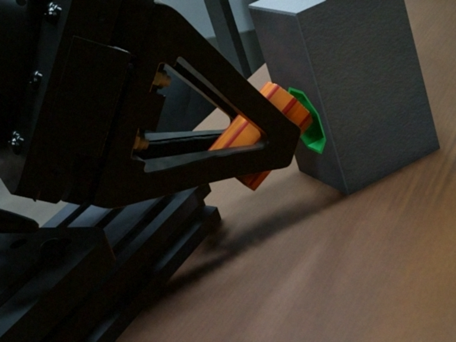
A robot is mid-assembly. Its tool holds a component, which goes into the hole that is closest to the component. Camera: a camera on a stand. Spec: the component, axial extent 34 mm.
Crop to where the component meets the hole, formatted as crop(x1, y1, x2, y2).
crop(210, 40, 400, 230)
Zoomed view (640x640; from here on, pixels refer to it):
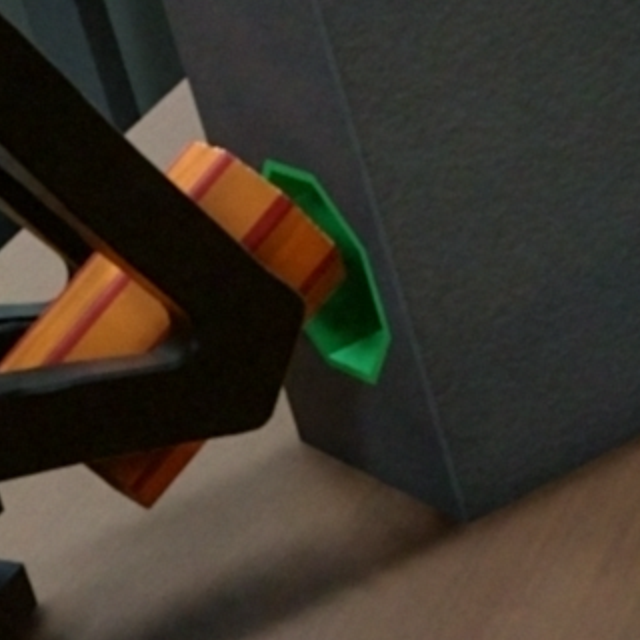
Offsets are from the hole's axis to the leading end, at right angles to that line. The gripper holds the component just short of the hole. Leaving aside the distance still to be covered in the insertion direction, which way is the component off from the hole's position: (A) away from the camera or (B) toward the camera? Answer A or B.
B
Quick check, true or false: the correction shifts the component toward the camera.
False
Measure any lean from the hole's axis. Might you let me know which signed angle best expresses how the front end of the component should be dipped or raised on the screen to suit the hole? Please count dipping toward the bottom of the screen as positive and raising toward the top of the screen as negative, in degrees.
+24°
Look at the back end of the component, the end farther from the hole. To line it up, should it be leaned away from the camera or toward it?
Toward it
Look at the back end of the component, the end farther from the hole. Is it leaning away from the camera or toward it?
Away
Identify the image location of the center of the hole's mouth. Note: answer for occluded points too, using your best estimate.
[320, 272]
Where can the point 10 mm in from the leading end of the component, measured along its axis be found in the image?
[211, 276]
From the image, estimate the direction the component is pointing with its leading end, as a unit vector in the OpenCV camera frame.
[0.65, -0.76, 0.08]
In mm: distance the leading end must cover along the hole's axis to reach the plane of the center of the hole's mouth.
5 mm
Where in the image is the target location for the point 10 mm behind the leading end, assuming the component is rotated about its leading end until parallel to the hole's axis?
[192, 244]
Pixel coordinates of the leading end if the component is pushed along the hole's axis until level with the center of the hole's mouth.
[307, 190]
